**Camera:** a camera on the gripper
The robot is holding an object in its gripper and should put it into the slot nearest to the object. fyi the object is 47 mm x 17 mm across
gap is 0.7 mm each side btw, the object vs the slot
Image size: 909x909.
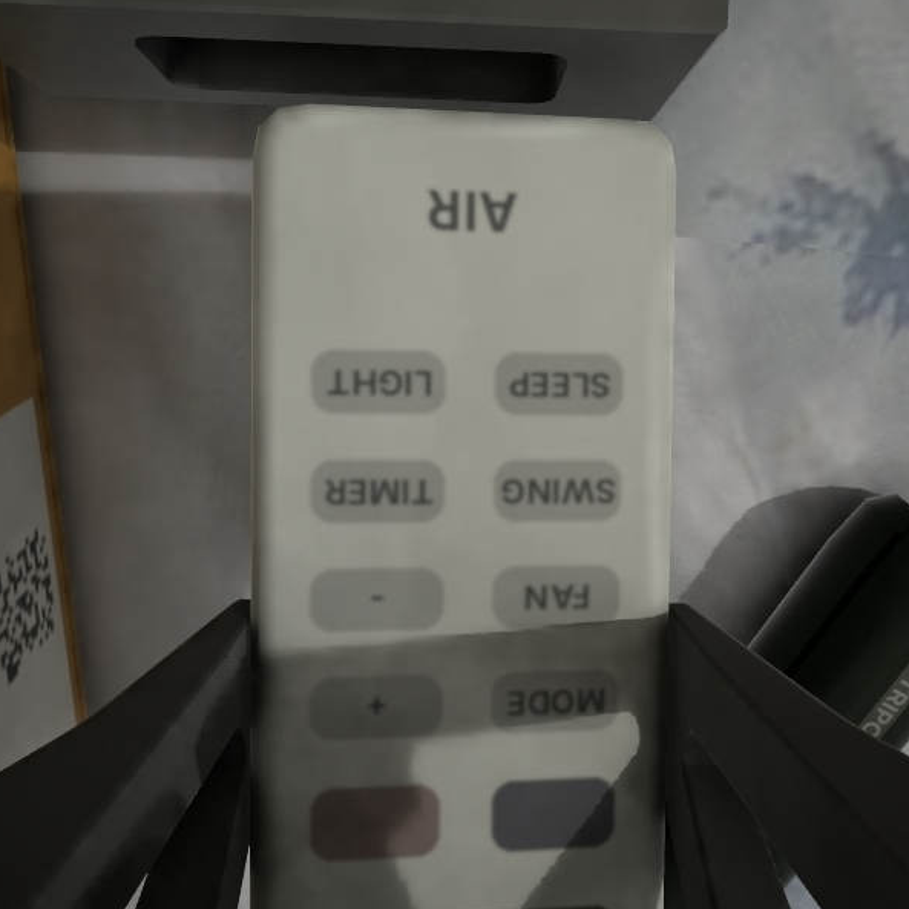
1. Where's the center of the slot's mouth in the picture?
(357, 72)
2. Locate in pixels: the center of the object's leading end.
(463, 126)
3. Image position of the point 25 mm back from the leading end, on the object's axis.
(461, 342)
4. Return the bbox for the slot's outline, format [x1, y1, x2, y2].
[125, 34, 571, 104]
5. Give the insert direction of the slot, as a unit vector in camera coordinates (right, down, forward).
[0.04, -1.00, -0.04]
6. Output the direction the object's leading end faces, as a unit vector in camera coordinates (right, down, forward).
[0.01, -1.00, -0.03]
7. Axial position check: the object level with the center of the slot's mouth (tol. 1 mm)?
no
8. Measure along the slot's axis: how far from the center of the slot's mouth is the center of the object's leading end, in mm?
6.4 mm
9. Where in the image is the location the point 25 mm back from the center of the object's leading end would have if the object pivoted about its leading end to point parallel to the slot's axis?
(455, 342)
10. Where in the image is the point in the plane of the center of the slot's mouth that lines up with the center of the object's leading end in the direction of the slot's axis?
(465, 69)
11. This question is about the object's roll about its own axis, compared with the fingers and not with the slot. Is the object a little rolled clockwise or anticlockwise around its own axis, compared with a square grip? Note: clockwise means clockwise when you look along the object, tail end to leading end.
clockwise
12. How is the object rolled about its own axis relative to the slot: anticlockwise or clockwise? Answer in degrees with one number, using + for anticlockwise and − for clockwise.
-6.6
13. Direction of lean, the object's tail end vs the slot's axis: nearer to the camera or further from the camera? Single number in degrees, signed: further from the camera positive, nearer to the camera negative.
-0.6
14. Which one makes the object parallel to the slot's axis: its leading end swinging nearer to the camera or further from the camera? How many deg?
0.6° nearer
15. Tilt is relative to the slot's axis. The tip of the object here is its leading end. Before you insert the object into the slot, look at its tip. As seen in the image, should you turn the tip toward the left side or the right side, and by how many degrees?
The right side, 1.6 degrees
